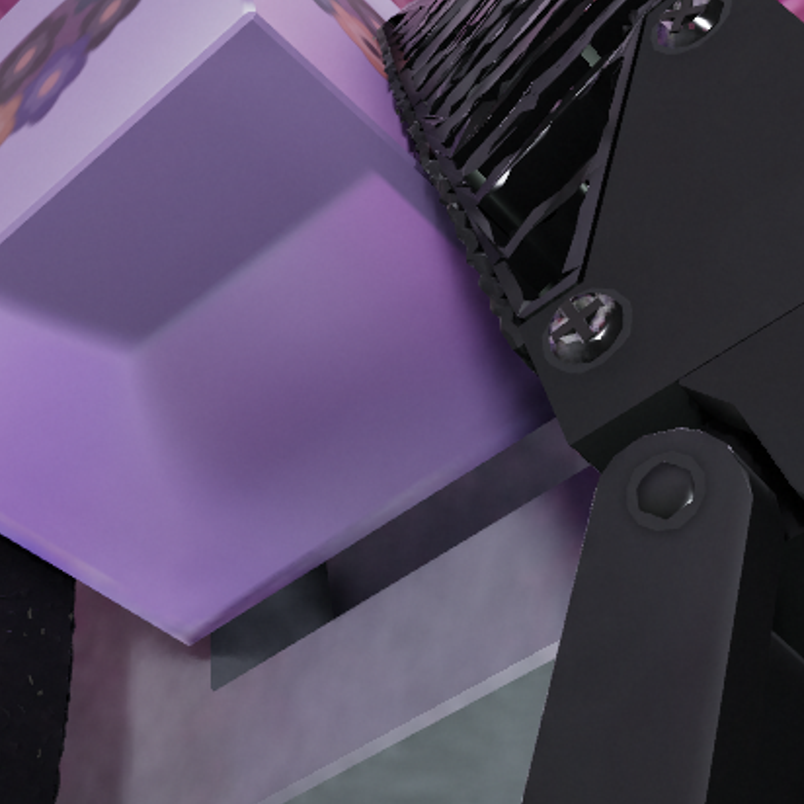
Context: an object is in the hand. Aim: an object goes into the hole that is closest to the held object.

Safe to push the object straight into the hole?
Not yet. Tilt the object's tail end 3 degrees away from the viewer, pivoting on its leading end. Then push it straight in.
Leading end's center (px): (348, 336)
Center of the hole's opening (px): (384, 360)
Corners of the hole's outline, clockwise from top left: (206, 337), (521, 96), (700, 399), (211, 693)
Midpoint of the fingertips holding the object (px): (207, 184)
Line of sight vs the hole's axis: 54 degrees
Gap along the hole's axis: 7 mm
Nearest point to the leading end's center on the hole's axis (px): (352, 333)
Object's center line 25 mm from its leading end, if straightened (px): (228, 234)
